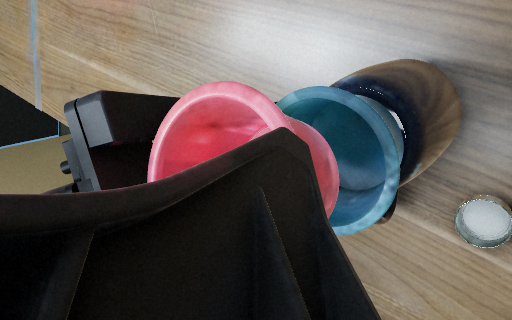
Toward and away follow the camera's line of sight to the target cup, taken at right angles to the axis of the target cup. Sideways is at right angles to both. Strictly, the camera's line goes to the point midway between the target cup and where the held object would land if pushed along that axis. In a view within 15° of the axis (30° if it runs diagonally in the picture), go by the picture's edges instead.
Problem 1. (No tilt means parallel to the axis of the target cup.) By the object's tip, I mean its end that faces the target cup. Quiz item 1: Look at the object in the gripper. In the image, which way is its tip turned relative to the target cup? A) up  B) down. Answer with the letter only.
B
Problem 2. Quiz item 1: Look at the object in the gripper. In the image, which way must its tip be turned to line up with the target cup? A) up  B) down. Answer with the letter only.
A
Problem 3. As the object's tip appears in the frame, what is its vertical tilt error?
Tip tilted down
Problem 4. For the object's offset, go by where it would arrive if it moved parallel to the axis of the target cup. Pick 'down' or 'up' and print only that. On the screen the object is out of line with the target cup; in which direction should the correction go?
down
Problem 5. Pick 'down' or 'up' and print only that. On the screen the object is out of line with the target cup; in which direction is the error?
up
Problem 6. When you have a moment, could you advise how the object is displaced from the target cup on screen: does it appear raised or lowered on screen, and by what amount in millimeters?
Raised, 2.2 mm
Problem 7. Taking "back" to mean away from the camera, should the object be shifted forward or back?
forward
